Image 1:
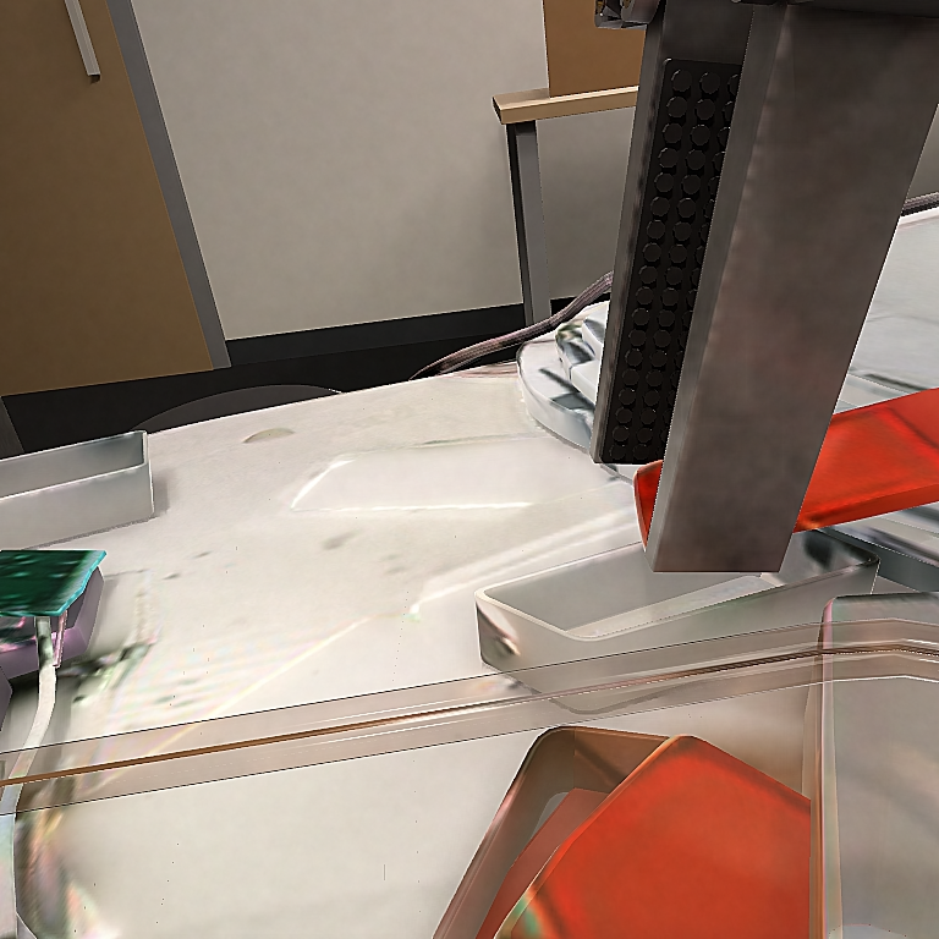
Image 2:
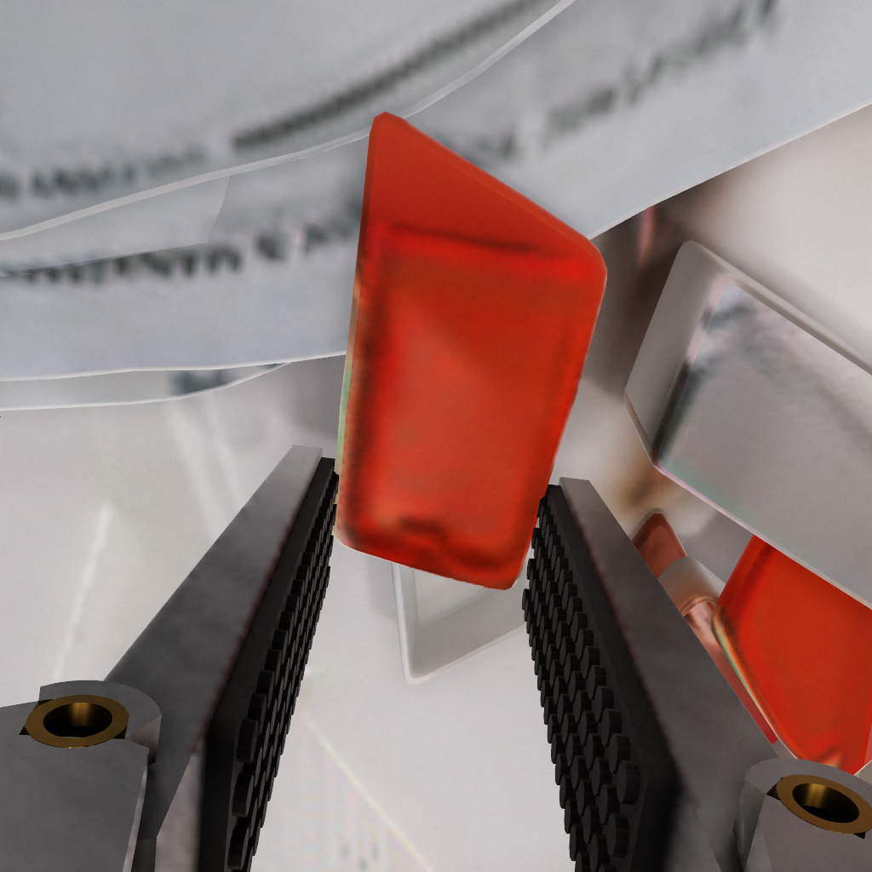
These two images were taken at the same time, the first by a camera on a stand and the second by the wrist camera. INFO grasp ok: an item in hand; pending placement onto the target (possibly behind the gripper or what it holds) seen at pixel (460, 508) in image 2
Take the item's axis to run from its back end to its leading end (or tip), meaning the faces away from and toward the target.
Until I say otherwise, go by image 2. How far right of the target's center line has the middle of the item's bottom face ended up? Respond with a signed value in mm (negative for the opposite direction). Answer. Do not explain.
-0.6
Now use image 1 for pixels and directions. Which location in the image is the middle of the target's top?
(670, 571)
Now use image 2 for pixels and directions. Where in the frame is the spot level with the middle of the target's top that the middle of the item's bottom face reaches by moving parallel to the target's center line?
(460, 344)
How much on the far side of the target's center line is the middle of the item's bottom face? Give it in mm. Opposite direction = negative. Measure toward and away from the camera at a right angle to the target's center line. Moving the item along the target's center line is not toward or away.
-27.8
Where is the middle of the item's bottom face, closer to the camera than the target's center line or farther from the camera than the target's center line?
Closer
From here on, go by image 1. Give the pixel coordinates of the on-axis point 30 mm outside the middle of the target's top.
(668, 426)
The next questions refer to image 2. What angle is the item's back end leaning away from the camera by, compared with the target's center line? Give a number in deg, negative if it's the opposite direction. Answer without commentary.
+7
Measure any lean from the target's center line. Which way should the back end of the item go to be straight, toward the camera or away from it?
Toward the camera, by 7°.
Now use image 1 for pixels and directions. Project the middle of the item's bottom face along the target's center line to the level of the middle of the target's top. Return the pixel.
(804, 537)
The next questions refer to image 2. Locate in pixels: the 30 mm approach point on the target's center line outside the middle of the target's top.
(458, 623)
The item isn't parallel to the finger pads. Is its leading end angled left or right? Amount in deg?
Left, 1°
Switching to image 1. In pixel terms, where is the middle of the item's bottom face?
(808, 482)
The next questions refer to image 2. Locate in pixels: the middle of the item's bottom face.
(459, 375)
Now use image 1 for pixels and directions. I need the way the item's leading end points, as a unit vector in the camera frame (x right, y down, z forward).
[0.24, 0.85, 0.47]
